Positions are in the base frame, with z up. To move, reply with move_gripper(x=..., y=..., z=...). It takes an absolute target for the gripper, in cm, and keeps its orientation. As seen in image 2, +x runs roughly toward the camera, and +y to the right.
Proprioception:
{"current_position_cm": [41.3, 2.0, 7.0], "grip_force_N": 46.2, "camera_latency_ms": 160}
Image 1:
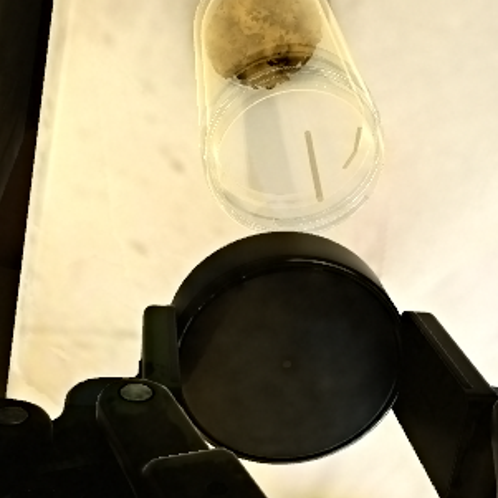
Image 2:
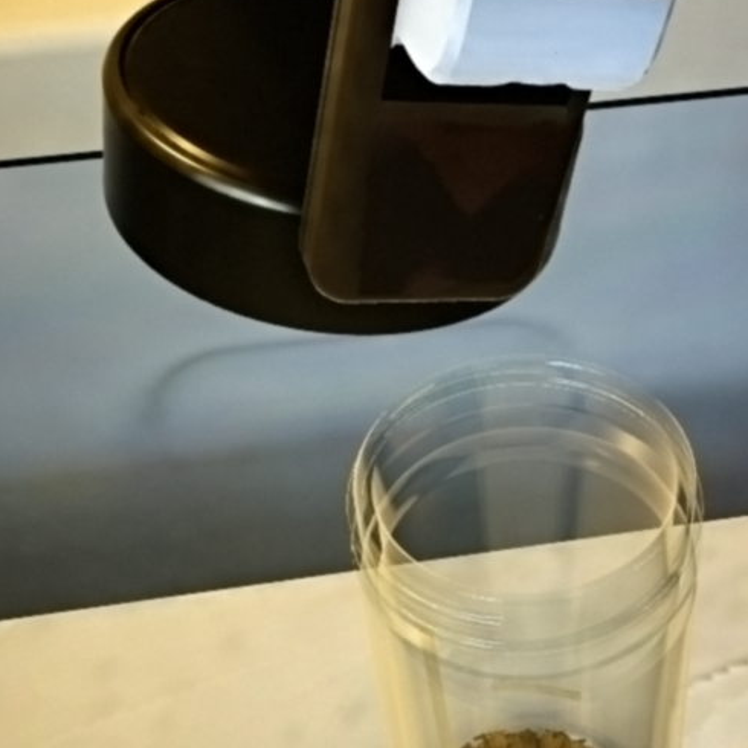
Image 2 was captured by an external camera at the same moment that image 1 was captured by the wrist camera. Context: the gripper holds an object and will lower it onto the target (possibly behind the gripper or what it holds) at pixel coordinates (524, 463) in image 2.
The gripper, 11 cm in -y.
move_gripper(x=41.3, y=-9.0, z=7.0)

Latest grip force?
46.2 N
